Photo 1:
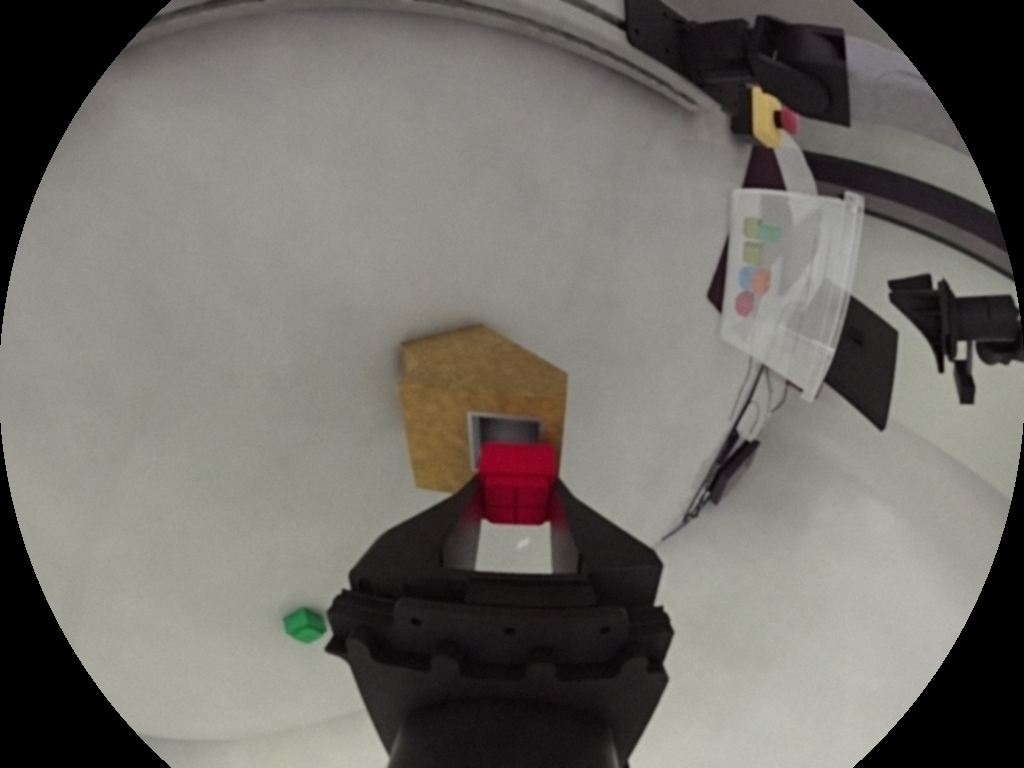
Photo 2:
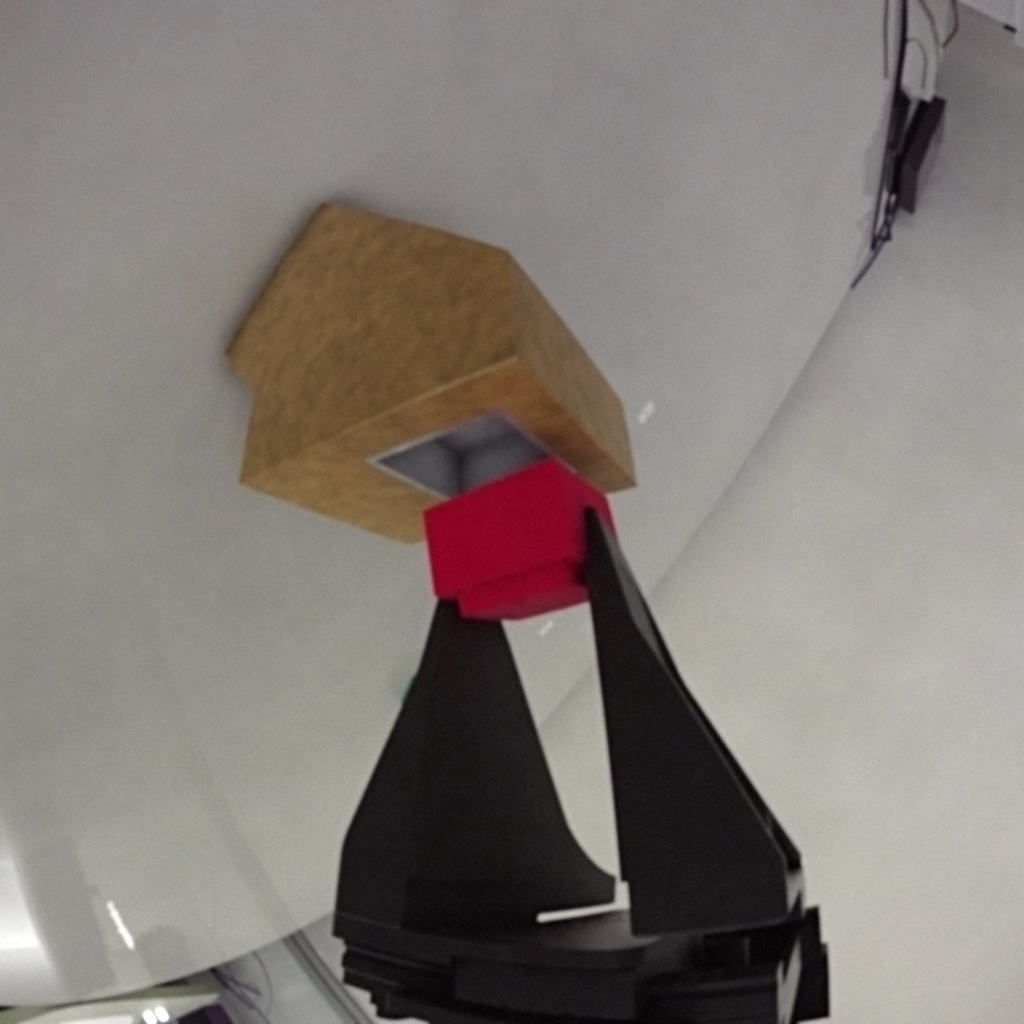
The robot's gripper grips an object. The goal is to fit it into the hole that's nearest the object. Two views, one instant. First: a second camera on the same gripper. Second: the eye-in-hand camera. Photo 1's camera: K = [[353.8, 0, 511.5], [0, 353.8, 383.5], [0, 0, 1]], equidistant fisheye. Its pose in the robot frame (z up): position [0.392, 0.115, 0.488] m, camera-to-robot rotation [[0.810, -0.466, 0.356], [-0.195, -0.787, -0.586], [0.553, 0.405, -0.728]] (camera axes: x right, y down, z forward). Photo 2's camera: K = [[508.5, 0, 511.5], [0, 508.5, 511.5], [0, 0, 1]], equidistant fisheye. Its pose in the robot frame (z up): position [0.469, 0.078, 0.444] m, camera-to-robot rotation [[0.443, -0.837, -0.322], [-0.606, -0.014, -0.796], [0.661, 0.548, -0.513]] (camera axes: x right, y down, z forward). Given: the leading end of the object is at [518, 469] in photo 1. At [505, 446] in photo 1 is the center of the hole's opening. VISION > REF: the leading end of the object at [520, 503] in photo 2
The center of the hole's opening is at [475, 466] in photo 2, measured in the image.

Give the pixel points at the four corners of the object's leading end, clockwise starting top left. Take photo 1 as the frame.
[483, 442], [553, 444], [549, 493], [486, 491]
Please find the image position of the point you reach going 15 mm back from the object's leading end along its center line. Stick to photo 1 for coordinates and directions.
[516, 492]
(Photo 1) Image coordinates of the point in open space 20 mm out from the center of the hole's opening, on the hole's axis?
[497, 471]
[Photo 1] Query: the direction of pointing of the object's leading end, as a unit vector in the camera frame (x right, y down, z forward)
[0.06, -0.48, 0.88]
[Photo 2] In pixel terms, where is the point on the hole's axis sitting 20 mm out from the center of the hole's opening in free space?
[478, 548]
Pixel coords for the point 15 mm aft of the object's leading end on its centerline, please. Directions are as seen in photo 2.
[533, 566]
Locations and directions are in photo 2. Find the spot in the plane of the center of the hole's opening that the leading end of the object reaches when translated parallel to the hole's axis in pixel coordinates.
[517, 465]
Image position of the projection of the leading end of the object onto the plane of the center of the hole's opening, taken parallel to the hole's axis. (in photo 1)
[521, 457]
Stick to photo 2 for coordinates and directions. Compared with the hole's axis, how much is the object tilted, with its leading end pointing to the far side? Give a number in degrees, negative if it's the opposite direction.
0
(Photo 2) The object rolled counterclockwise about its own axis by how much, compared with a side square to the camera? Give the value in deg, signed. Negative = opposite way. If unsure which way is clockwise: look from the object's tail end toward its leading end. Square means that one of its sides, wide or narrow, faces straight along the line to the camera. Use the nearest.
25
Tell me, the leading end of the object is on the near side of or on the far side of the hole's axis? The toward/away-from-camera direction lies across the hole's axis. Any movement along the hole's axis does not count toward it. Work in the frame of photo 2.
far side
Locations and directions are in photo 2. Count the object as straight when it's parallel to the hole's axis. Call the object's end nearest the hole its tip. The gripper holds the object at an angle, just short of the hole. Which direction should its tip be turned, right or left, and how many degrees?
Right, 7 degrees
